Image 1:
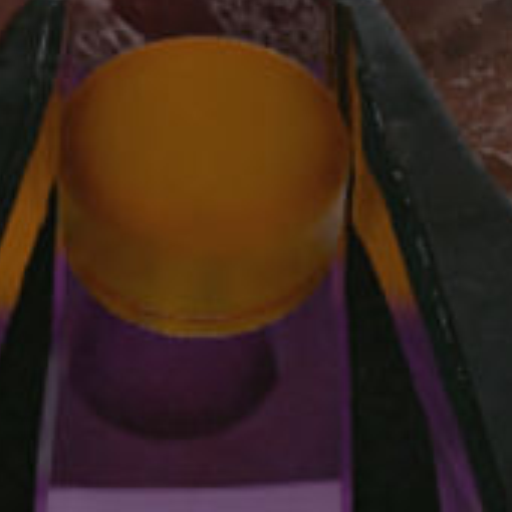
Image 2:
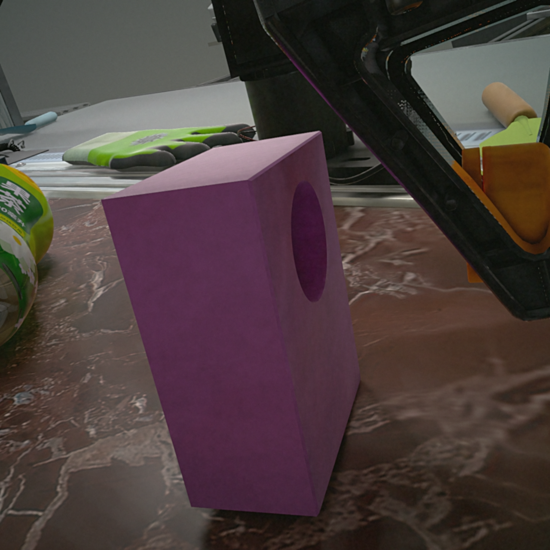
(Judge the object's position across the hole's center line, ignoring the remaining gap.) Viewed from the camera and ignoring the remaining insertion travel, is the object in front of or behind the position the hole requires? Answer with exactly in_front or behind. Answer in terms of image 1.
in_front
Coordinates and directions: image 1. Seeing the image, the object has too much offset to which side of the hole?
The right
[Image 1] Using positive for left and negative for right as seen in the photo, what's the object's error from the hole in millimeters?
-3.5 mm
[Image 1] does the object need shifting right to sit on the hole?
no
